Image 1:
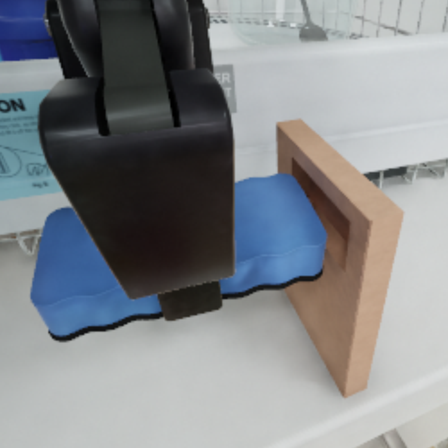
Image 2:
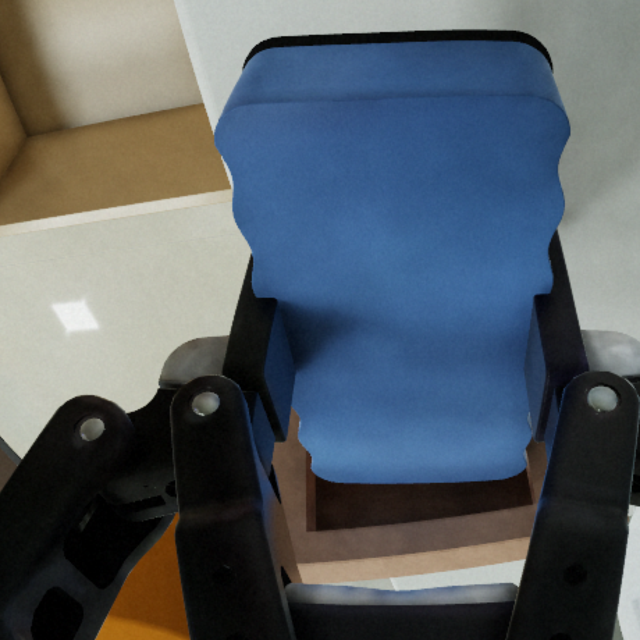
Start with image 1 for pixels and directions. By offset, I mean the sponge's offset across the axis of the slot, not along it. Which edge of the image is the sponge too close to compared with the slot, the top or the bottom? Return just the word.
bottom
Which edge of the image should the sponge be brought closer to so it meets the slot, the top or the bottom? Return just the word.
top
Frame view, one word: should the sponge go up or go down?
up
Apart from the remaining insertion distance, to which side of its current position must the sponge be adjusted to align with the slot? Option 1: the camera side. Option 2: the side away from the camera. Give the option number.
1
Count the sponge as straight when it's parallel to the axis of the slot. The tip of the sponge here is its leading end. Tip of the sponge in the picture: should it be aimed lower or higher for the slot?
higher
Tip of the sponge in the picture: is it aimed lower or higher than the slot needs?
lower
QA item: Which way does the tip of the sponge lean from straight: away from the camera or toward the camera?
The tip leans 4° toward the camera.
